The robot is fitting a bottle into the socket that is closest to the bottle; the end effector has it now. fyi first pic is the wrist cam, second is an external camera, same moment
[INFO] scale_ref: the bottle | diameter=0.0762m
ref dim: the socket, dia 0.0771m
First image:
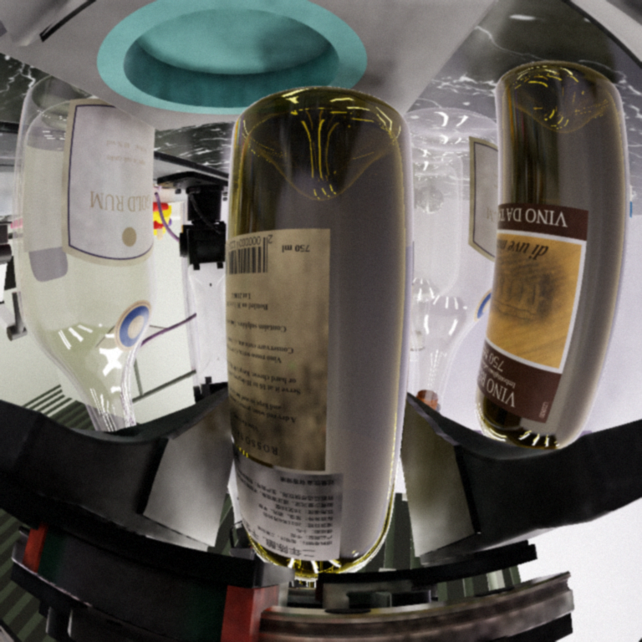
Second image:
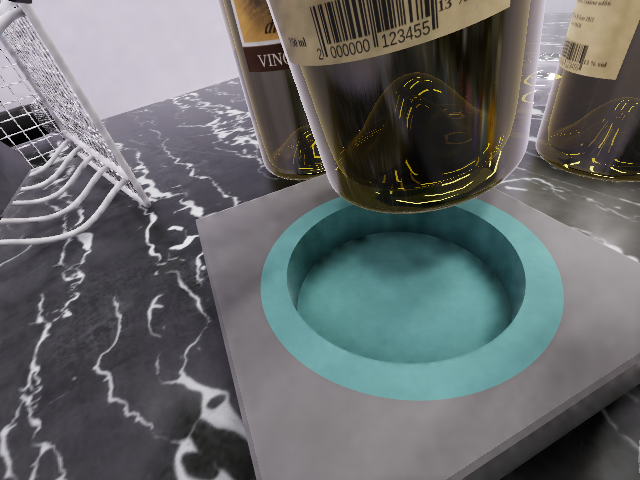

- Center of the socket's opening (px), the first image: (230, 70)
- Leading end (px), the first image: (321, 129)
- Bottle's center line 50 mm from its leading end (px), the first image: (319, 238)
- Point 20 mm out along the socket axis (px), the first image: (226, 118)
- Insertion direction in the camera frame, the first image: [0.02, -0.96, -0.27]
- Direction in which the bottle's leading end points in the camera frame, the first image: [0.02, -0.99, -0.11]
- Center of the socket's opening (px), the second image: (396, 259)
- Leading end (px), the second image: (418, 157)
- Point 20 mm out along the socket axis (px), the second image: (396, 211)
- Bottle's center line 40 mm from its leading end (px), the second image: (405, 55)
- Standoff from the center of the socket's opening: 15 mm
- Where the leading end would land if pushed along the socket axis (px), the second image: (416, 187)
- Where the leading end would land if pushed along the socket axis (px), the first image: (322, 100)
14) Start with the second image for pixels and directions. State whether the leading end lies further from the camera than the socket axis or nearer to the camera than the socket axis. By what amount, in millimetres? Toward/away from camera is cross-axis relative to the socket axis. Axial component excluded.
Further, 46 mm
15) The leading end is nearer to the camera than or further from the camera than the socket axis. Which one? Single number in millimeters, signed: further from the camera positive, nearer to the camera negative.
46
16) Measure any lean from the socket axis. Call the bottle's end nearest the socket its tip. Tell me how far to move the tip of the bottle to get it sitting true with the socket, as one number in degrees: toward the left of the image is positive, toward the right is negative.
8.0°
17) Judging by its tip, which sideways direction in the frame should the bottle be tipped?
Left
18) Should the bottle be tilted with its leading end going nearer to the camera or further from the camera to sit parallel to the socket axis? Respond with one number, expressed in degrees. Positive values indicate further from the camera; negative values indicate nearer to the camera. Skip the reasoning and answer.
-5.8
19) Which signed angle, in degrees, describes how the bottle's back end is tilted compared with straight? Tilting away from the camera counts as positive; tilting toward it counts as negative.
-5.8°
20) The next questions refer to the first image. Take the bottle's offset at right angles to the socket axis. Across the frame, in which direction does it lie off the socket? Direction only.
right
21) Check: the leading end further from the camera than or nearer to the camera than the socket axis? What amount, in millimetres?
Further, 29 mm
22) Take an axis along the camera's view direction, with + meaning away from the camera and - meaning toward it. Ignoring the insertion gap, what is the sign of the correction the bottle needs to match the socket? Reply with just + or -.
-
